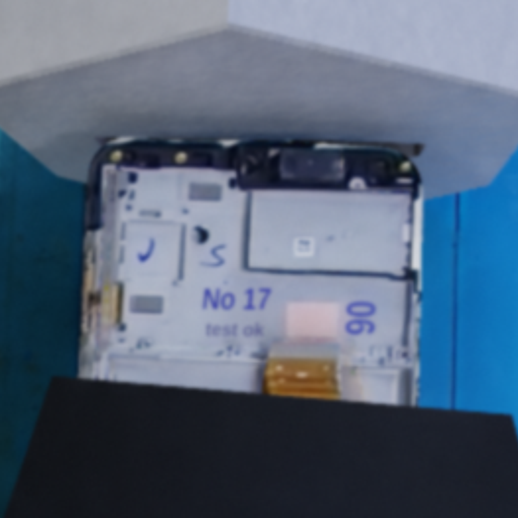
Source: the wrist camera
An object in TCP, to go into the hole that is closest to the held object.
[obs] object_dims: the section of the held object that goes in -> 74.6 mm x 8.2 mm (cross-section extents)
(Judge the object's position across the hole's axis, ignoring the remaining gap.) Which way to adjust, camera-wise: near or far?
Far.

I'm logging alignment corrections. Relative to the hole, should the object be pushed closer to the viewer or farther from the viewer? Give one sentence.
It should be pushed farther from the viewer.
